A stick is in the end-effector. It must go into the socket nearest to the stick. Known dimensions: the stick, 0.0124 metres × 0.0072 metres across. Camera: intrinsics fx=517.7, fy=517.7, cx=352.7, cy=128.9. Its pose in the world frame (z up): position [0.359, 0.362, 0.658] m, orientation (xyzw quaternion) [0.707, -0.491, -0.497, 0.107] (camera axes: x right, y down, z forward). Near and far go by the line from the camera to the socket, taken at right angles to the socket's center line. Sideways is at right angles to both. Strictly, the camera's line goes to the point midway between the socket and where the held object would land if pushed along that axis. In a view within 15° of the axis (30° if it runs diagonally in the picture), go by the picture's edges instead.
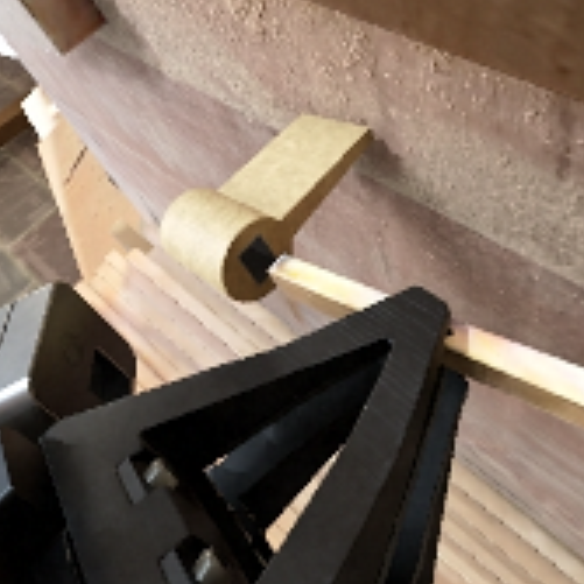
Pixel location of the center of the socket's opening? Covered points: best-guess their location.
(259, 260)
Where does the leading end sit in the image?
(282, 274)
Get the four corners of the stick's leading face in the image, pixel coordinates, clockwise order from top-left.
(280, 252), (297, 277), (283, 296), (265, 270)
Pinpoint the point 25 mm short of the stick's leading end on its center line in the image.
(342, 299)
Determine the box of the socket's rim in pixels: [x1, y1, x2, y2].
[238, 234, 279, 285]
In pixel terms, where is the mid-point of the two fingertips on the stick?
(440, 325)
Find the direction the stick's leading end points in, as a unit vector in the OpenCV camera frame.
[-0.75, -0.09, 0.65]
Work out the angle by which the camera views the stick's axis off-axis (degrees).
46
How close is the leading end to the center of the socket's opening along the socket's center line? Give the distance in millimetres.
12.0 mm
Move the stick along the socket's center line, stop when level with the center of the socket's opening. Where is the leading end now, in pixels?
(258, 260)
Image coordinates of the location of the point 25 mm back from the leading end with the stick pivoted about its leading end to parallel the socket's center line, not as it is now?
(340, 306)
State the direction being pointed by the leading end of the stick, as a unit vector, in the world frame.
[-0.49, 0.87, 0.08]
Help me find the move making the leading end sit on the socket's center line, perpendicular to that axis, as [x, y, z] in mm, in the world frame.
[-0.1, 0.0, -0.4]
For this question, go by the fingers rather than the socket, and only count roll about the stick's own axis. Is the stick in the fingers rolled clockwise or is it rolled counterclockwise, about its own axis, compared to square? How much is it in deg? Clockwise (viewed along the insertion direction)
Unclear from this view: probably between 7° clockwise and 23° counterclockwise. I'd look again from closer, or from another side.
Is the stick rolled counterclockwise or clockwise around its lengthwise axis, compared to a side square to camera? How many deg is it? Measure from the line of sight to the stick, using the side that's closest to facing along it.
Unclear from this view: somewhere between 44° clockwise and 15° clockwise. A closer look or another angle would help.
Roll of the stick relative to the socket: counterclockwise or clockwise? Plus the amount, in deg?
Hard to tell from this view: probably between 19° clockwise and 11° counterclockwise. A closer look or another angle would help.
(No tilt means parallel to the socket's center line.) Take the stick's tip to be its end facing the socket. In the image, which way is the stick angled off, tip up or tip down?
Tip down
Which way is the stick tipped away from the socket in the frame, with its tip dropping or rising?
dropping
